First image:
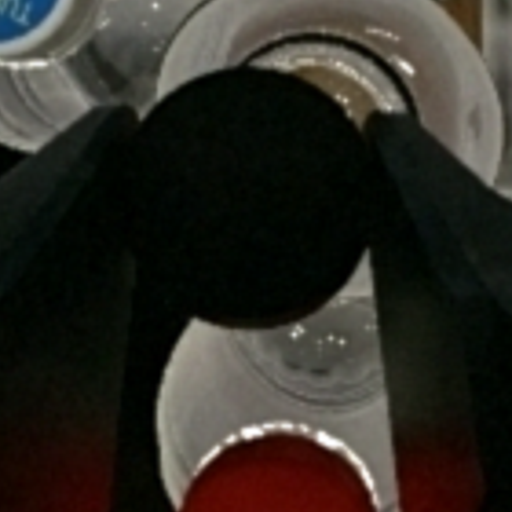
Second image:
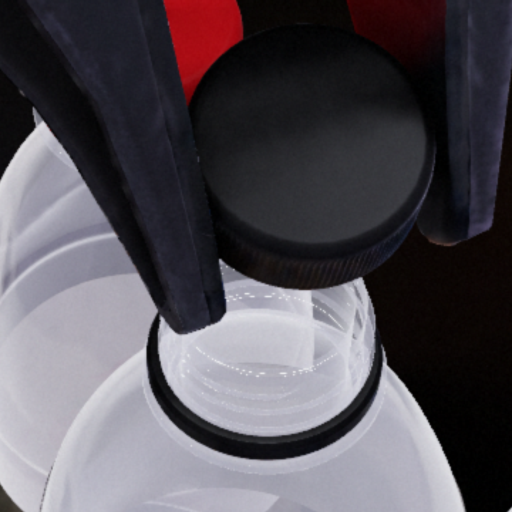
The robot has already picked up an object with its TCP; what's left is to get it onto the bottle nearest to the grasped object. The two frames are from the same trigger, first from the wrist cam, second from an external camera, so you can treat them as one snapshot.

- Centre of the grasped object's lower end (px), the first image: (249, 208)
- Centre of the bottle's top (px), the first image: (308, 146)
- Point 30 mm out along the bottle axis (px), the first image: (291, 163)
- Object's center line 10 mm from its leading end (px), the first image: (246, 189)
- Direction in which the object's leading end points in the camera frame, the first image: [-0.02, 0.36, 0.93]
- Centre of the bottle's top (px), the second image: (269, 297)
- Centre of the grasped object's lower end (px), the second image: (300, 173)
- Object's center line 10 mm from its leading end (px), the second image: (310, 141)
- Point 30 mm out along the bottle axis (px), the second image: (280, 133)
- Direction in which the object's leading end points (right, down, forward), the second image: [-0.06, 0.24, 0.97]
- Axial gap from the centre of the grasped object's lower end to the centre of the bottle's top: 13 mm
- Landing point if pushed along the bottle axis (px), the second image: (294, 243)
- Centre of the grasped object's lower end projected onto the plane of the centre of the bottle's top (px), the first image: (260, 197)

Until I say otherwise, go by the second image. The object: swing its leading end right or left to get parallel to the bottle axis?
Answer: Right

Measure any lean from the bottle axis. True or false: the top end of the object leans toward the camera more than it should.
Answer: True

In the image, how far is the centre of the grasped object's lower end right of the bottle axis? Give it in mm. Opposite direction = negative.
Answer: 3

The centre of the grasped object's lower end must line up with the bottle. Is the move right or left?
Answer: Left

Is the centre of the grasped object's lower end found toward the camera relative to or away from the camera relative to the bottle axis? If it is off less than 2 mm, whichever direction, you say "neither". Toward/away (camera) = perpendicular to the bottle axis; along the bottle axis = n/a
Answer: Away

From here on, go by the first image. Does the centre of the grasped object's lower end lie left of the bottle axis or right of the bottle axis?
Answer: Left

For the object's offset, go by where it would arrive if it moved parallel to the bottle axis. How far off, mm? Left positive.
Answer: 6 mm
